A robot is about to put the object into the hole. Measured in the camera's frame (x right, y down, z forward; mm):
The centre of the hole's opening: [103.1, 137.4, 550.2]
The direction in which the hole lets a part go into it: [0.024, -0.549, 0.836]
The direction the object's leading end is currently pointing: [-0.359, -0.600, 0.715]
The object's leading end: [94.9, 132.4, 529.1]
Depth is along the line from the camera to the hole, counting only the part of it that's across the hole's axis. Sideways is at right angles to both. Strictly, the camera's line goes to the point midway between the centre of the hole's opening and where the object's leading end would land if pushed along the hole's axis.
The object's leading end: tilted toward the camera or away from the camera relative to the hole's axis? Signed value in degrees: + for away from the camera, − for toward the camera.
-12
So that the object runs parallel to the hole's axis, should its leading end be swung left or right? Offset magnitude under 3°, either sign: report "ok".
right
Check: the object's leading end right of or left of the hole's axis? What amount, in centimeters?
0.4 cm left
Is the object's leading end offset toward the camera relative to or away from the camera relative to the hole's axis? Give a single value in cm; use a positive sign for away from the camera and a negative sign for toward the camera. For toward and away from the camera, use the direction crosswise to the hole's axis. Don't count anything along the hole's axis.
-1.7
